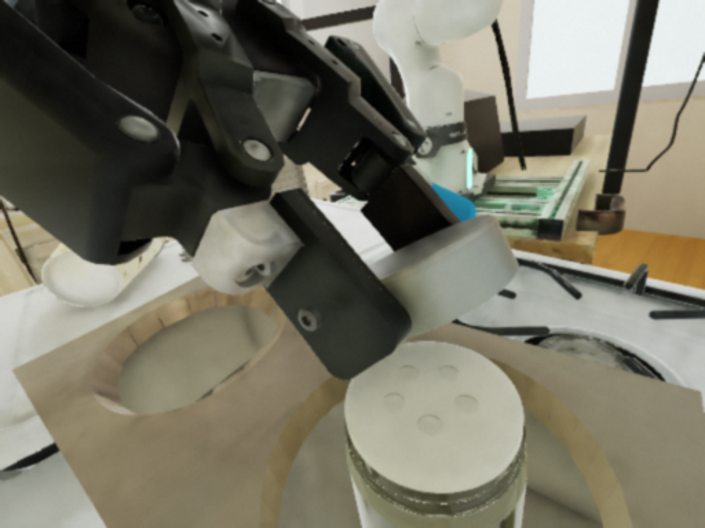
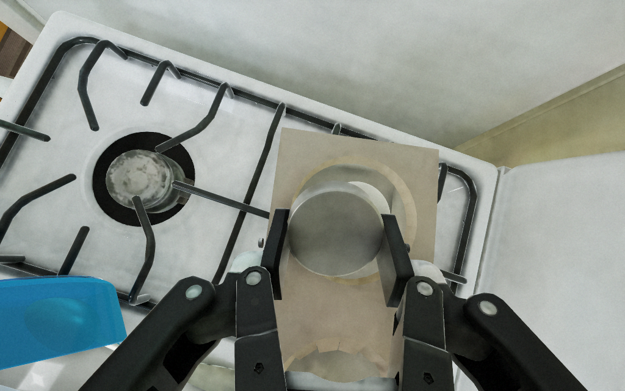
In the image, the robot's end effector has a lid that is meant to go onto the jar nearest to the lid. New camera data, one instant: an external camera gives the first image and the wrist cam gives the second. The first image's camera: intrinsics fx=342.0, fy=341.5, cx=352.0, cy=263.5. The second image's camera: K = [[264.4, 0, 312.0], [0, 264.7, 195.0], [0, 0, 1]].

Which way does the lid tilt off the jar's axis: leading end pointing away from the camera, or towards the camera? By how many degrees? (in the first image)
17° towards
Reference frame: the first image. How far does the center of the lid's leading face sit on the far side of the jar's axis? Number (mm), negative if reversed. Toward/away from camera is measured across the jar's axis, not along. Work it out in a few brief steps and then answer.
The first image: leading end at (429, 299), jar at (428, 393)
The second image: leading end at (333, 223), jar at (357, 215)
Let g be the gap along the axis, d the offset away from the first image's camera, and s the offset to the right in the first image
s ≈ 1.6 mm
In the first image it looks 22.4 mm out along the axis: 0.69 g + 0.73 d - 0.01 s = 22.4
In the second image it looks -12.4 mm out along the axis: 0.28 g - 0.95 d - 0.15 s = -12.4
Solving: g = 14.4 mm, d = 17.1 mm
Answer: +17.1
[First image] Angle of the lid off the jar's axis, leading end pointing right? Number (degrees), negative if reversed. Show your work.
Leading end at (429, 299)
10 mm back along its center line: (412, 264)
If it were straight, that would be at (427, 264)
The difference has a component of 15.7 px left
At about 4.12 px/mm, that's 15.7 / 4.12 = 3.8 mm
Its tail end leans asin(3.8 / 10) = 22° that way, so its leading end points right
Answer: +22
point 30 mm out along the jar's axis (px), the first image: (421, 279)
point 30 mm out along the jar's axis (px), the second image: (375, 211)
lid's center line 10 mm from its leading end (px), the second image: (334, 232)
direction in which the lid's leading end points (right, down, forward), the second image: [0.01, -0.33, 0.95]
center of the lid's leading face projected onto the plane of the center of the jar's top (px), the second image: (328, 224)
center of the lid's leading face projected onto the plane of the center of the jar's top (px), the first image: (432, 344)
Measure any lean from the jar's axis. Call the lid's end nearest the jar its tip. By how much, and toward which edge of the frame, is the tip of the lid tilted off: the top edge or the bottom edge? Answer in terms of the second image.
27° toward the top edge
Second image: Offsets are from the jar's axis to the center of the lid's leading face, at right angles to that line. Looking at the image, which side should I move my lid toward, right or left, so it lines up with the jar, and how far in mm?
Right, 16.5 mm
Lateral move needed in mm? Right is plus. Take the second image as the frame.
16.5 mm
